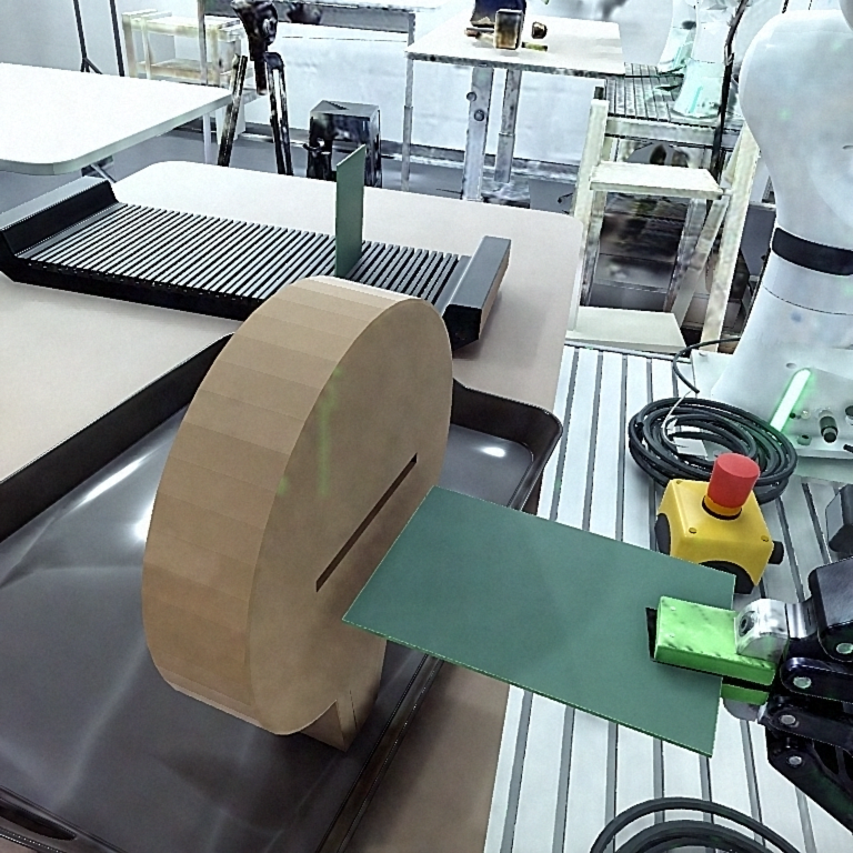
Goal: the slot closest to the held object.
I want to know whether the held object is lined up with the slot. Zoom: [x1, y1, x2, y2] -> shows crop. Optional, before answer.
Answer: [280, 280, 760, 760]
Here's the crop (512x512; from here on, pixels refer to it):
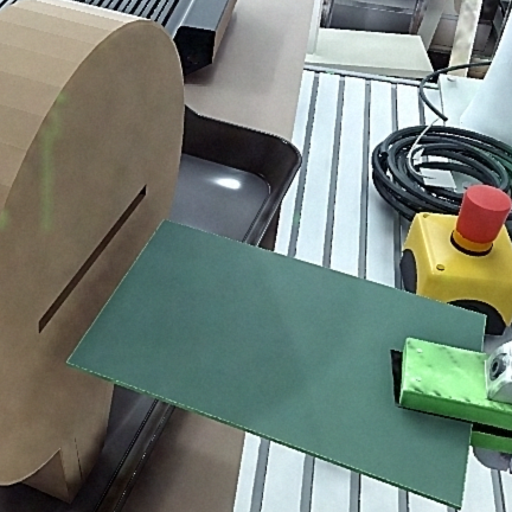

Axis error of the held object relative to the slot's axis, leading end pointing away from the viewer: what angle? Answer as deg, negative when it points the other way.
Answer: 1

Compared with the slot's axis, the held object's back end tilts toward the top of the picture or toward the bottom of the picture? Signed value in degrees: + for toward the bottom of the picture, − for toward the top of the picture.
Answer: -1

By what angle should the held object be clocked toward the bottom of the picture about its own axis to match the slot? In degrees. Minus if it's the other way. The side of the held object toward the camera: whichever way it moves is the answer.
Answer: -1

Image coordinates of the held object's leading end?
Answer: [119, 284]

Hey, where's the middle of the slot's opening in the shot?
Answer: [98, 251]

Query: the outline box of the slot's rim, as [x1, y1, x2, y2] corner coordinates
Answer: [38, 183, 146, 334]

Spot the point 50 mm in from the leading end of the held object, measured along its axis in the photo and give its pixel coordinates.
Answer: [256, 329]

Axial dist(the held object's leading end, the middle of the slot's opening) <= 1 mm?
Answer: No

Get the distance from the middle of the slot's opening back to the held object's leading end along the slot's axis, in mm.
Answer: 11.0 mm

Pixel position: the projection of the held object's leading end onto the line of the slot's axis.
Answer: [126, 260]

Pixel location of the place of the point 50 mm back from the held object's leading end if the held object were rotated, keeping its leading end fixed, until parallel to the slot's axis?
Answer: [256, 331]

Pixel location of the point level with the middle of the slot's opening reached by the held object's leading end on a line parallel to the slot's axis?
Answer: [91, 274]
